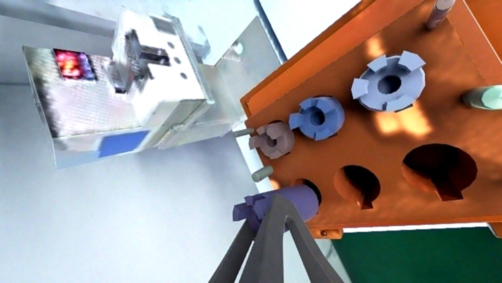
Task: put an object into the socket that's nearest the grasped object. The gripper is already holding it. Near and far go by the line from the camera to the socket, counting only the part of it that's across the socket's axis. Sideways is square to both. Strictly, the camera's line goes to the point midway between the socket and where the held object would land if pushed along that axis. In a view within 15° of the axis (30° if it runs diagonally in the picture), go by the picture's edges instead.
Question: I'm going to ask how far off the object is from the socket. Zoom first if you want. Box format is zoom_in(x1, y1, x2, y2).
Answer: zoom_in(210, 133, 360, 283)
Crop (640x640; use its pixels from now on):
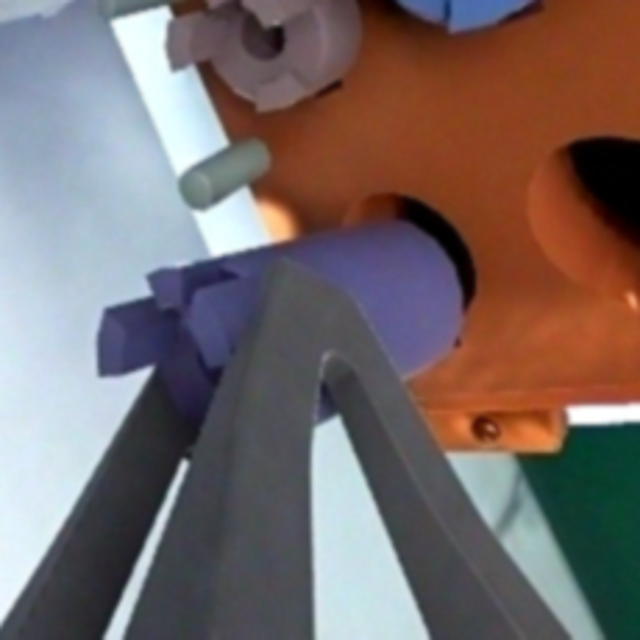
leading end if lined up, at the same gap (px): [394, 287]
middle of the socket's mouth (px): [407, 271]
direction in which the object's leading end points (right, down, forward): [0.72, 0.04, 0.69]
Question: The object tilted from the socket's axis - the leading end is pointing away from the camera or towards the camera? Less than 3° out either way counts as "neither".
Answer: away
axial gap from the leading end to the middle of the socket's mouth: 7.0 mm
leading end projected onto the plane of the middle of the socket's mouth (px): [408, 274]
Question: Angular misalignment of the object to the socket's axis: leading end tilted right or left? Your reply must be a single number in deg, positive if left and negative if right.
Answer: -14
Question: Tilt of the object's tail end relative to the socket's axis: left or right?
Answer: left
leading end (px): [395, 289]
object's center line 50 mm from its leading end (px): [222, 353]
